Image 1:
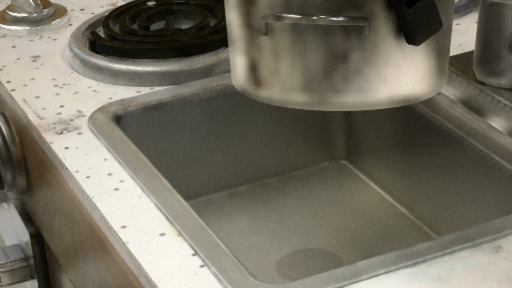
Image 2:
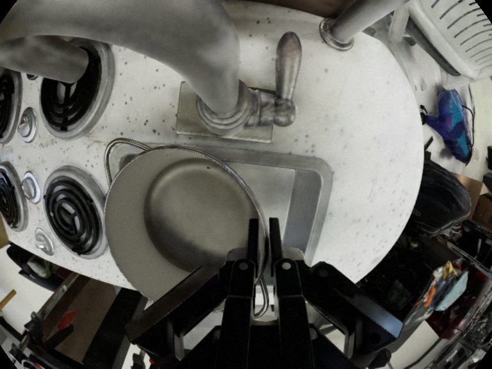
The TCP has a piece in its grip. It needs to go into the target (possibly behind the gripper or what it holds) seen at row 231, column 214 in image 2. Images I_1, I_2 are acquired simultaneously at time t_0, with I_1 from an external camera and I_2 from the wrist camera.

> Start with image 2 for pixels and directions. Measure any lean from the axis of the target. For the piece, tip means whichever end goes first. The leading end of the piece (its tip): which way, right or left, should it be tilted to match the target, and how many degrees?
Left, 11°

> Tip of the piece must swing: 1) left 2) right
1

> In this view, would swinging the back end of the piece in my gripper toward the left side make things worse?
Yes

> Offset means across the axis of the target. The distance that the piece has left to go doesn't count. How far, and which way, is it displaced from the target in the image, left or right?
19.0 mm left

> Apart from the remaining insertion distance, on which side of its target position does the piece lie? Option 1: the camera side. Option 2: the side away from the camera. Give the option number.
1

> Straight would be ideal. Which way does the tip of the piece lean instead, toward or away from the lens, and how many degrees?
Away from the lens, 7°
